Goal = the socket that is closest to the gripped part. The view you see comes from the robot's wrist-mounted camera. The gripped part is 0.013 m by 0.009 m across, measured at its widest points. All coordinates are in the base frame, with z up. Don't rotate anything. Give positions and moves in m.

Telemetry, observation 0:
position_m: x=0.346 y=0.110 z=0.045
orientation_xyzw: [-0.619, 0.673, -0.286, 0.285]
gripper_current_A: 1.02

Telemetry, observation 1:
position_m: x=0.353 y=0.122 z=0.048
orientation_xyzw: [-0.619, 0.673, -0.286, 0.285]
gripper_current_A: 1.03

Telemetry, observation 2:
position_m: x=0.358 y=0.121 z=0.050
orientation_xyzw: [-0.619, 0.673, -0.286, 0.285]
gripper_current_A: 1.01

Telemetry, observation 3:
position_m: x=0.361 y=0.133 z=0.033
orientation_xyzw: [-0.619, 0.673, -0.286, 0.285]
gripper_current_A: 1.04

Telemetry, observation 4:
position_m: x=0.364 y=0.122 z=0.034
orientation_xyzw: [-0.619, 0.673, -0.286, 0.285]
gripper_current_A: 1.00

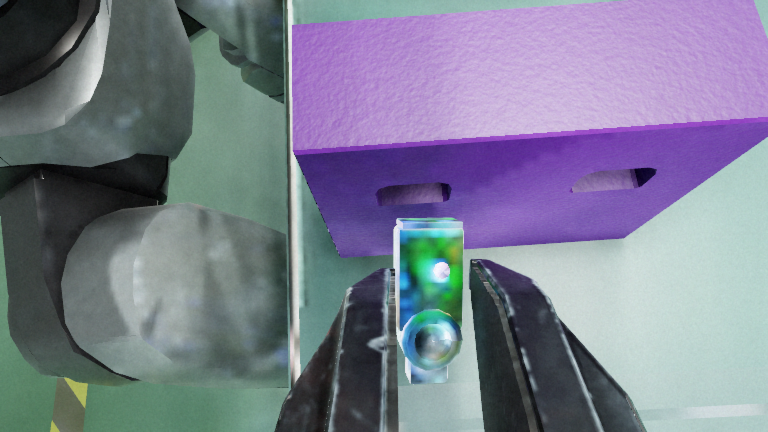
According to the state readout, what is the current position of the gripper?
x=0.364 y=0.122 z=0.034
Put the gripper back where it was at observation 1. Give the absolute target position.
x=0.353 y=0.122 z=0.048
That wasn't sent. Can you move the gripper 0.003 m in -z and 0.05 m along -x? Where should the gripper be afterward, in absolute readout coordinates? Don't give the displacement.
x=0.314 y=0.122 z=0.031
